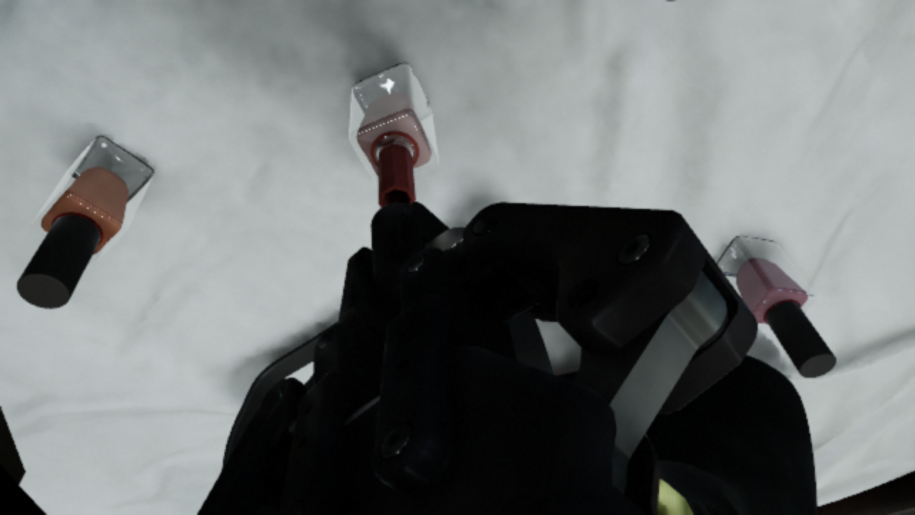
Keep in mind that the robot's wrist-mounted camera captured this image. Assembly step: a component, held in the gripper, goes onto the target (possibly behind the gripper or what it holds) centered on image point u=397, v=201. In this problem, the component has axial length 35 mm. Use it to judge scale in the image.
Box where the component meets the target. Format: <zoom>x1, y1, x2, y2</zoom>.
<zoom>340, 140, 490, 290</zoom>
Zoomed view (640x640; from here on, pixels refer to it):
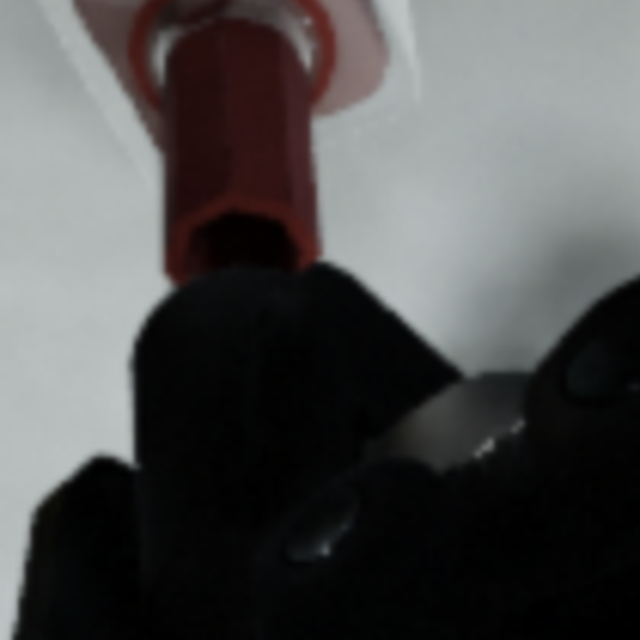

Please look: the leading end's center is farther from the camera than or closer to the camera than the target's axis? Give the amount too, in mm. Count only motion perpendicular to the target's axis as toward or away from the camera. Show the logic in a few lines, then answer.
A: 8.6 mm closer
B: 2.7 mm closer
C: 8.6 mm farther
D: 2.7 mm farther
Leading end at (244,366), target at (242,260)
Gap along the axis ≈ 17.6 mm
Pushed straight on, it lands at (238,232)
Its miss has a component of 28.1 px closer to the camera
Scale that way ≈ 10.41 px/mm
Offset = 28.1 / 10.41 = 2.7 mm
Answer: B

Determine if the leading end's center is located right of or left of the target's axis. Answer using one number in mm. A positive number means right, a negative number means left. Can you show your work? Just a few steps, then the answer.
Leading end at (244,366), target at (242,260)
Gap along the axis ≈ 17.6 mm
Pushed straight on, it lands at (238,232)
Its miss has a component of 3.0 px left
Scale that way ≈ 12.64 px/mm
Offset = 3.0 / 12.64 = 0.2 mm
Answer: -0.2
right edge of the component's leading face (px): (356,359)
